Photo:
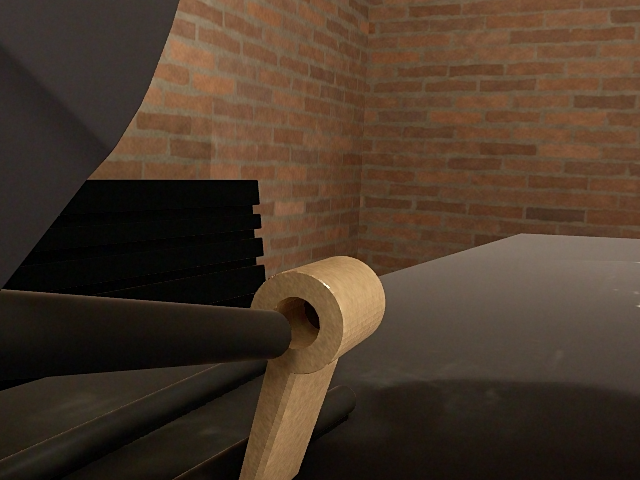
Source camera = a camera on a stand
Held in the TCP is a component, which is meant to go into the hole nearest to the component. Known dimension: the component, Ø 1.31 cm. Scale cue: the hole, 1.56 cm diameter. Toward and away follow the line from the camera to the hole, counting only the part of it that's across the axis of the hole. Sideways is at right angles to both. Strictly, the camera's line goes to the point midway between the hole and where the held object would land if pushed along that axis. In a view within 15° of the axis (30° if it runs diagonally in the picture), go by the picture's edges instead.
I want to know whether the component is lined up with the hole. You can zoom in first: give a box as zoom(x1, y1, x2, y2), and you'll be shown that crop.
zoom(170, 290, 330, 450)
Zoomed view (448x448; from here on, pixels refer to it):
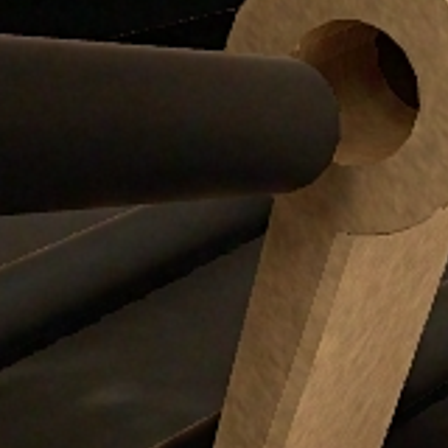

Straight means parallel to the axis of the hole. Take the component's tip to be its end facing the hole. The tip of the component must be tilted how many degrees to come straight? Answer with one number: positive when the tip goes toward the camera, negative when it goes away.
+6°

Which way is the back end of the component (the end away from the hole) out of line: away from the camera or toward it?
Toward it

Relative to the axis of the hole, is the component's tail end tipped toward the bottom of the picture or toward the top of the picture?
Up

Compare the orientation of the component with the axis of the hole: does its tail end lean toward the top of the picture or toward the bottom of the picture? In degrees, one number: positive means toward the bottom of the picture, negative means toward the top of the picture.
-11

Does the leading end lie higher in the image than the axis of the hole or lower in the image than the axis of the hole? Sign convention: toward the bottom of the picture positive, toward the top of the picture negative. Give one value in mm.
0.1

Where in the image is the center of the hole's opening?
(350, 93)

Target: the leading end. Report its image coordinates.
(287, 124)

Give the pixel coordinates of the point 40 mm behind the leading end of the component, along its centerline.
(74, 124)

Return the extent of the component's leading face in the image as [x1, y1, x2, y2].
[229, 59, 346, 190]

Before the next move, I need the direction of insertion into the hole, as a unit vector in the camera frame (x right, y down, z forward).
[0.37, -0.09, 0.92]

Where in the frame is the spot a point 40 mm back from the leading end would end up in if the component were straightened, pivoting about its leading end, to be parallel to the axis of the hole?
(66, 233)

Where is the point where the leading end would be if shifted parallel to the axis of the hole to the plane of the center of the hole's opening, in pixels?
(347, 95)
